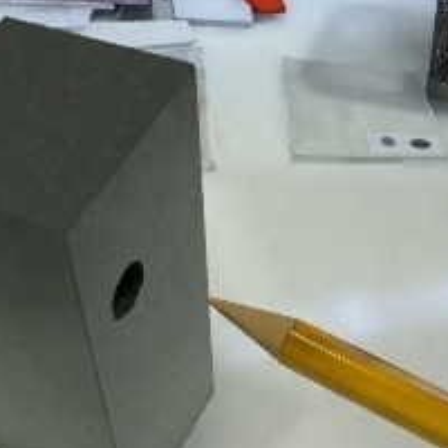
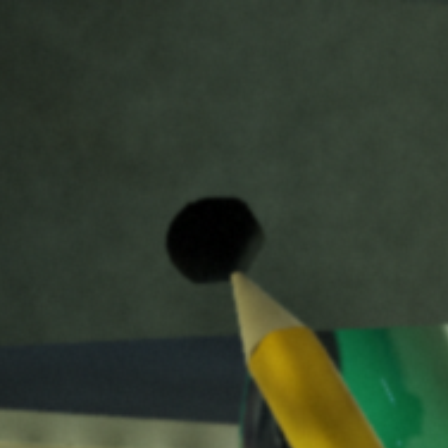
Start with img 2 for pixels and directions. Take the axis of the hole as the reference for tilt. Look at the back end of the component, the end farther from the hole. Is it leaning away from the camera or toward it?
Away
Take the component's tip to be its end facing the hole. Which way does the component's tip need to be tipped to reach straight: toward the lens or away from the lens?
Away from the lens, by 5.8°.
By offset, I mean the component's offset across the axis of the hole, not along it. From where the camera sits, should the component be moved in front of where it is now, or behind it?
behind
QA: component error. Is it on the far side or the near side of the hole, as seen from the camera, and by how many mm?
Near side, 3.4 mm
